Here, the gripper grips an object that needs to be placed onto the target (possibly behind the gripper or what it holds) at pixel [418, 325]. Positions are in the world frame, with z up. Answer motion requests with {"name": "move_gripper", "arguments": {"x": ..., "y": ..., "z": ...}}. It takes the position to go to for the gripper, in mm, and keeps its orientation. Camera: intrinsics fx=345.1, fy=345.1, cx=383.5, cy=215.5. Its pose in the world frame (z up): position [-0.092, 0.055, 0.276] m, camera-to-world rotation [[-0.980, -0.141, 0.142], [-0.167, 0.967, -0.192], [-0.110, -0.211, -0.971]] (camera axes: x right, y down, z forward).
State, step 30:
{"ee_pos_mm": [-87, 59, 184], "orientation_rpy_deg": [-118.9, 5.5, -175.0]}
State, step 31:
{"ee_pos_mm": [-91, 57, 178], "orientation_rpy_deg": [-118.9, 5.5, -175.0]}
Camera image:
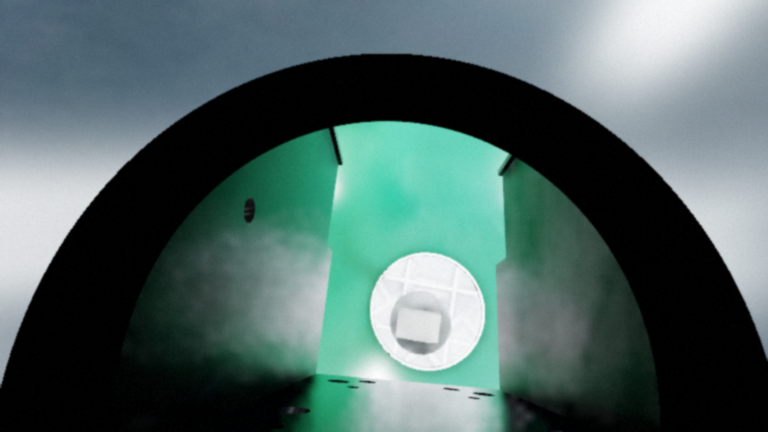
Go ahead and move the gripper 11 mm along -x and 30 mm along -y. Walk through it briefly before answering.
Now at [-91, 57, 178]
Move by [-11, -30, 0]
x: -91 - 11 = -102
y: 57 - 30 = 27
z: 178 + 0 = 178
Answer: {"name": "move_gripper", "arguments": {"x": -102, "y": 27, "z": 178}}
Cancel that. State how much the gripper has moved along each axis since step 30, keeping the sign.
[-4, -2, -6]
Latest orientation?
[-118.9, 5.5, -175.0]
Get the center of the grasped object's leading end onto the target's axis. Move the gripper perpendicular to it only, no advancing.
{"name": "move_gripper", "arguments": {"x": -94, "y": 62, "z": 178}}
